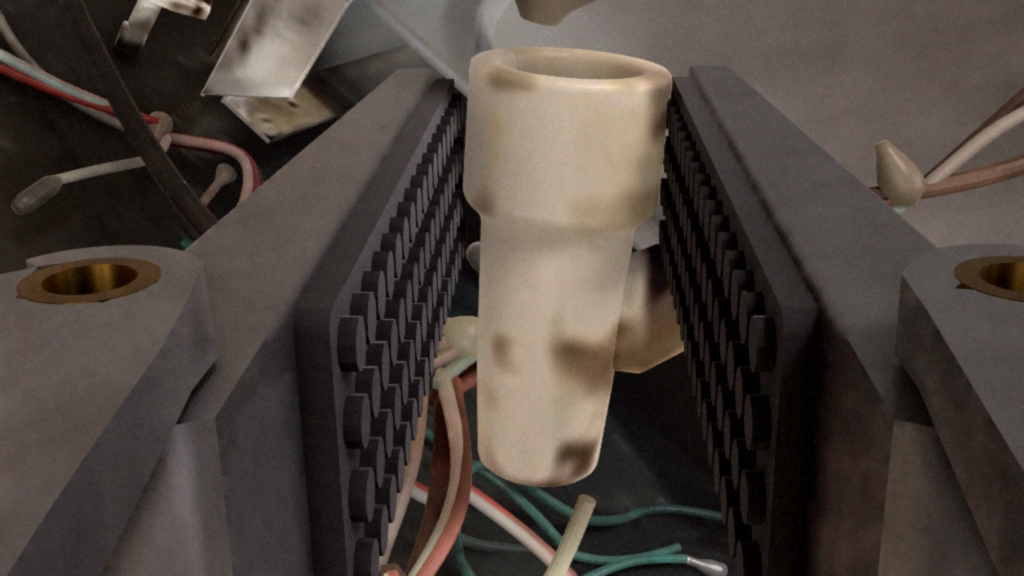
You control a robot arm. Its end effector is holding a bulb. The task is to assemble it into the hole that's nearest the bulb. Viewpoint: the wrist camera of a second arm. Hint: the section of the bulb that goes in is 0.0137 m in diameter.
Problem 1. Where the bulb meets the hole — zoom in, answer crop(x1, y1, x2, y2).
crop(330, 0, 690, 360)
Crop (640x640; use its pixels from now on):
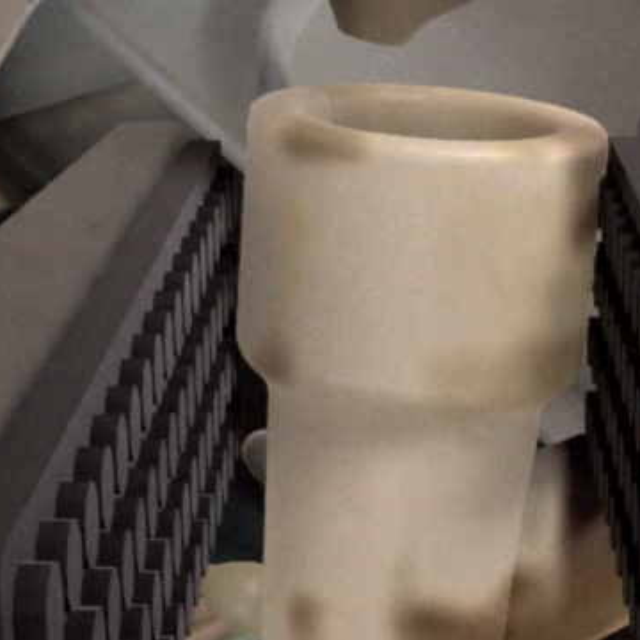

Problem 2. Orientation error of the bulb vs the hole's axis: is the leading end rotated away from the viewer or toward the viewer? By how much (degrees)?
Away, 4°

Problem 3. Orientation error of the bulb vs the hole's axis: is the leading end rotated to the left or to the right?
Left

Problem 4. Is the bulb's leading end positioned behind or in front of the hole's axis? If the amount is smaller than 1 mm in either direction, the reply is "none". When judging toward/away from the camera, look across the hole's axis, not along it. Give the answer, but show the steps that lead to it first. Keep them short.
Leading end at [371, 38], hole at [428, 112]
Gap along the axis ≈ 4.6 mm
Pushed straight in, it lands at [365, 120]
Its miss has a component of 12.4 px toward the viewer
Scale that way ≈ 2.95 px/mm
Offset = 12.4 / 2.95 = 4.2 mm
Answer: In front

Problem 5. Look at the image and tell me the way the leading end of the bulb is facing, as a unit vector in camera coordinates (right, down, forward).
[-0.22, 0.89, 0.41]

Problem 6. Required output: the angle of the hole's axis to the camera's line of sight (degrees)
80°

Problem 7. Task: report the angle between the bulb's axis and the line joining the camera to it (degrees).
78°

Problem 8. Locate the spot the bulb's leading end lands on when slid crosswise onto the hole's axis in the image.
[435, 33]
